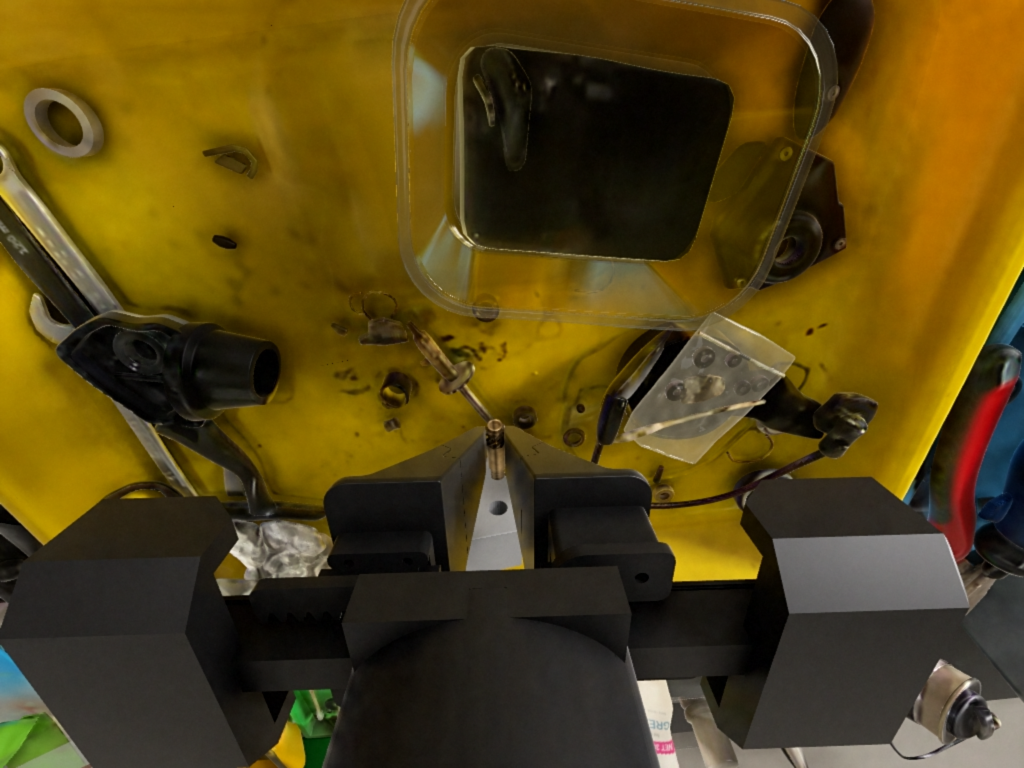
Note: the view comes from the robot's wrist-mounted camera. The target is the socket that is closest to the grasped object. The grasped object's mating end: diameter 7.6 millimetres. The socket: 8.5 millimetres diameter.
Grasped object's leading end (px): [497, 473]
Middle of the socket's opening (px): [498, 507]
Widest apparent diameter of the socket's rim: 19 px
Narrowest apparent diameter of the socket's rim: 15 px
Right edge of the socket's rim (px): [507, 507]
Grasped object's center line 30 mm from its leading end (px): [495, 429]
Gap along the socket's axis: 12.9 mm
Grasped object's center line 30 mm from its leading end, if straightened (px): [496, 419]
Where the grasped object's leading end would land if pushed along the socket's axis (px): [497, 494]
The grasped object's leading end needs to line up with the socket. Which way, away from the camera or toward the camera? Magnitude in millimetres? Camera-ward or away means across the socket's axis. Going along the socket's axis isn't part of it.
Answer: Toward, 8.0 mm
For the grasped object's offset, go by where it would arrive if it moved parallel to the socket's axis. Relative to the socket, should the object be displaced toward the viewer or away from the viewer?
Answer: Toward the viewer
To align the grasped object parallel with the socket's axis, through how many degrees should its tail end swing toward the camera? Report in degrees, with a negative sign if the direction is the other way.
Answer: -12
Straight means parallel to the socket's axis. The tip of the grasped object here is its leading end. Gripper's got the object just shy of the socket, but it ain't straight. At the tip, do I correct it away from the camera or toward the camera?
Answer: Toward
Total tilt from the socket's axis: 12°
